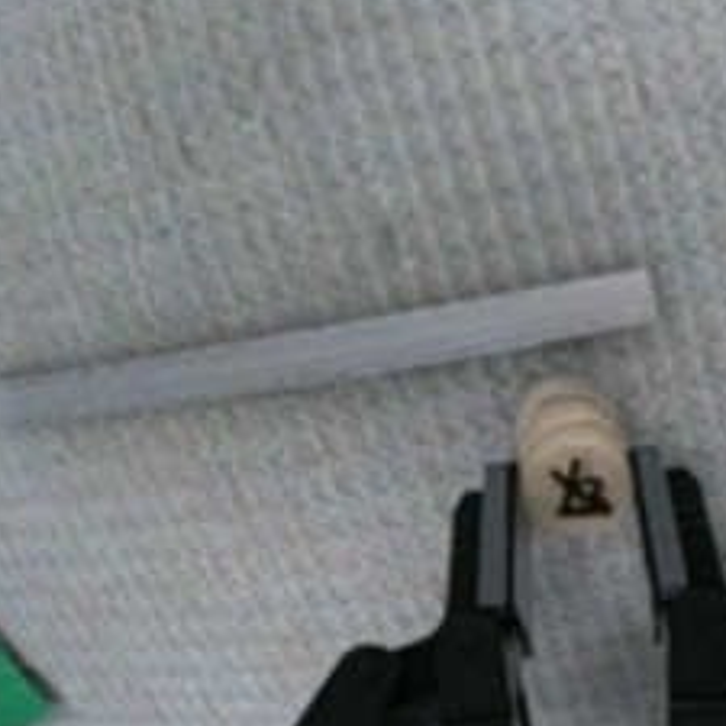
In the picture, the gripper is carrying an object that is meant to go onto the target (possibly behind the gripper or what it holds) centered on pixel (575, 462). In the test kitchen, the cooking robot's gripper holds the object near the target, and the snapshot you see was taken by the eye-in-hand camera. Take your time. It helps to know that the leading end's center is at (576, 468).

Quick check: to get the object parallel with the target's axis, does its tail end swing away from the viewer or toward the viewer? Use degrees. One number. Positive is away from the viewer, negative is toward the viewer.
1
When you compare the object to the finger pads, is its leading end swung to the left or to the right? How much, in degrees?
0°
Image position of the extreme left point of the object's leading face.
(524, 476)
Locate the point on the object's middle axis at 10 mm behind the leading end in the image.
(576, 489)
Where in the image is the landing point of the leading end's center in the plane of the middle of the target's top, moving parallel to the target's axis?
(575, 463)
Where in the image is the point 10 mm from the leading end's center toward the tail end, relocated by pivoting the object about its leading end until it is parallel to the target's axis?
(580, 489)
